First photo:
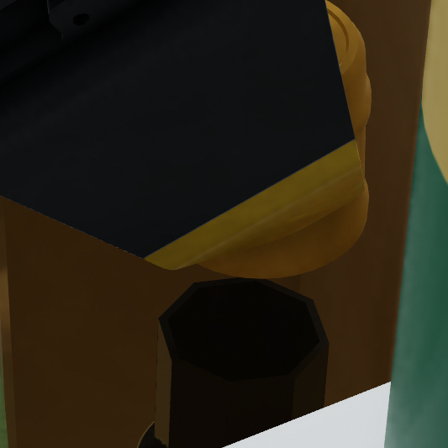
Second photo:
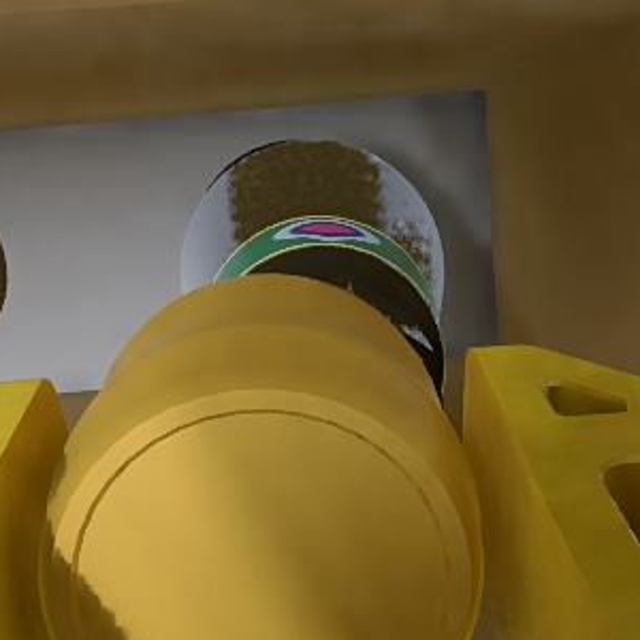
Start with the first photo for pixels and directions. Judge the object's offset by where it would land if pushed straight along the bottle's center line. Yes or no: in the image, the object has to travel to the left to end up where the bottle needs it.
Yes

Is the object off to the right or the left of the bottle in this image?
The right

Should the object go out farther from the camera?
No

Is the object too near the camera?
No

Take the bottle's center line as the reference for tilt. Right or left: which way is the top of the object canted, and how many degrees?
Left, 3.2 degrees

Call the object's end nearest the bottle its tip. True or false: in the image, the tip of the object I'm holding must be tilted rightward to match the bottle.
False

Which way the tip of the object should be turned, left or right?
It should be turned to the left.
